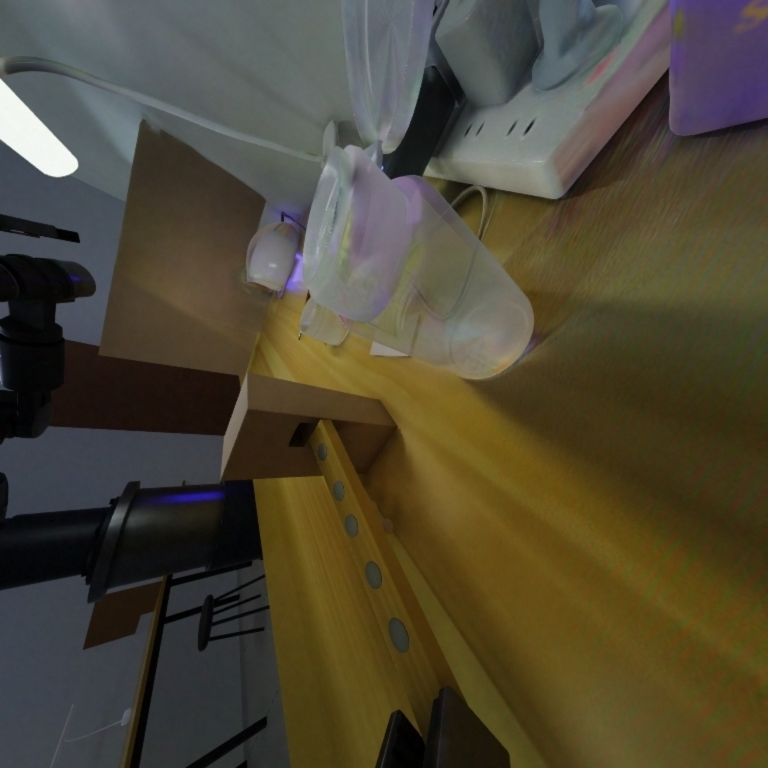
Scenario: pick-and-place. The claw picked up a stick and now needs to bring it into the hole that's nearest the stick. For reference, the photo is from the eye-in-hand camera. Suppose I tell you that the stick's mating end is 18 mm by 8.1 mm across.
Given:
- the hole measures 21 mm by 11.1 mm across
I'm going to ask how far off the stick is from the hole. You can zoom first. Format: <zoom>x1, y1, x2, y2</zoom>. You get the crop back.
<zoom>240, 360, 410, 530</zoom>
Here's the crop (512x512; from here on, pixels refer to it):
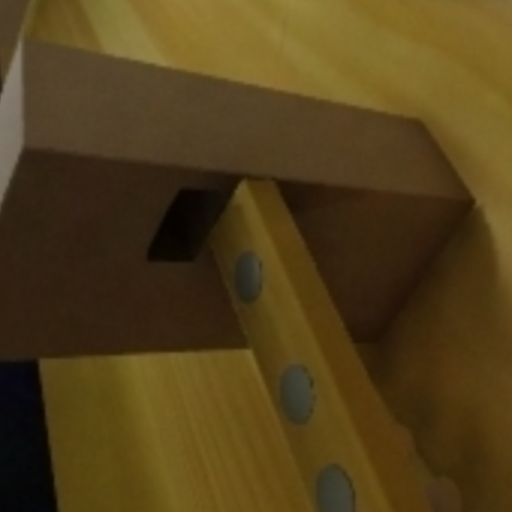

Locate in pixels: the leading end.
(240, 207)

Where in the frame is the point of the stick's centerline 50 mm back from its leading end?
(335, 430)

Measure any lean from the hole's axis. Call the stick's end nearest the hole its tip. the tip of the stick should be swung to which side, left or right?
right

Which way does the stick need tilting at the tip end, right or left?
Right

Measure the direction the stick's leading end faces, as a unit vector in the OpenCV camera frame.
[-0.49, -0.64, 0.59]

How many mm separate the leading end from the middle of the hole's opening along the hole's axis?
3.0 mm

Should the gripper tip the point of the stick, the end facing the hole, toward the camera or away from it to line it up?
Away from it

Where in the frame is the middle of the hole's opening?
(186, 226)

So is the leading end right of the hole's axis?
yes

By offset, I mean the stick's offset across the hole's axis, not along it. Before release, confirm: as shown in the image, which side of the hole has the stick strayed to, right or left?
Right

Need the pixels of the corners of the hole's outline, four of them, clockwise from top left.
(178, 187), (230, 192), (193, 262), (142, 260)

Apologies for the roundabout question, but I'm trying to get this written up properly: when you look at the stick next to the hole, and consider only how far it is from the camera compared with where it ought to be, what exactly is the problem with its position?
It's too close to the camera

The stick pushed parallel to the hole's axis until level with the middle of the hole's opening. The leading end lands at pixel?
(237, 197)

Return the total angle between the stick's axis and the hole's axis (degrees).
8.7°
